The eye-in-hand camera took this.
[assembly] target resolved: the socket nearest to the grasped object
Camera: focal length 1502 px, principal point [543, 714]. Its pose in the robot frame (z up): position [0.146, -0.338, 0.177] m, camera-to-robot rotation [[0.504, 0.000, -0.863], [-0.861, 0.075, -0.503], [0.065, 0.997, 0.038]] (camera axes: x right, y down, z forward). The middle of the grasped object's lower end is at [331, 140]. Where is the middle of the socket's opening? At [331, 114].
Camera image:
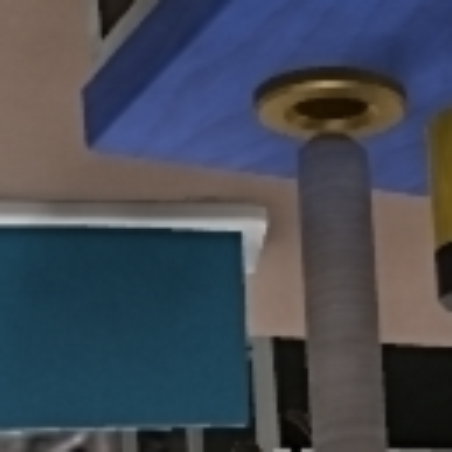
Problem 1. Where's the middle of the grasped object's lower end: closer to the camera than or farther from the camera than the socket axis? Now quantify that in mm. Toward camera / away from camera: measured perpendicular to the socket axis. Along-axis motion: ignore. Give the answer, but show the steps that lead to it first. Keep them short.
Leading end at [331, 140], socket at [331, 114]
Gap along the axis ≈ 3.7 mm
Pushed straight in, it lands at [329, 106]
Its miss has a component of 8.1 px closer to the camera
Scale that way ≈ 3.34 px/mm
Offset = 8.1 / 3.34 = 2.4 mm
=> Closer, 2.4 mm
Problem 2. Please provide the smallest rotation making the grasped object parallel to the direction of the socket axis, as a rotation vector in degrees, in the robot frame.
[3, -6, 0]
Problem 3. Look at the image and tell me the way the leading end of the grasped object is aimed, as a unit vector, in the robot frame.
[-0.10, -0.05, -0.99]
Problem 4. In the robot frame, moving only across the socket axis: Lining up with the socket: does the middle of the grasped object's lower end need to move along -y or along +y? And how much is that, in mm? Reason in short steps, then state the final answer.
Move right ≈ 0.2 mm, along [0.40, -0.92, 0.00]
Move farther from the camera ≈ 2.4 mm, along [-0.92, -0.40, 0.00]
y: 0.2 × -0.92 + 2.4 × -0.4 = -1.1 mm
=> -y, 1.1 mm
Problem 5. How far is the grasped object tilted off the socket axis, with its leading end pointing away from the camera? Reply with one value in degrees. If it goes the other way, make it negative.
7
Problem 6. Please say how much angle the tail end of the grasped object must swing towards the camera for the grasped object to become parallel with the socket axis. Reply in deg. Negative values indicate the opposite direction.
-7
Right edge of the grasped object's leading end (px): [365, 139]
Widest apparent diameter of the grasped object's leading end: 68 px
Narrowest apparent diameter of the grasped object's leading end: 31 px
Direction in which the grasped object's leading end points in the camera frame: [-0.07, -0.99, 0.08]
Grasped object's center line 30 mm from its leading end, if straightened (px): [350, 414]
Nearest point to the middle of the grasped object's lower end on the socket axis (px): [334, 147]
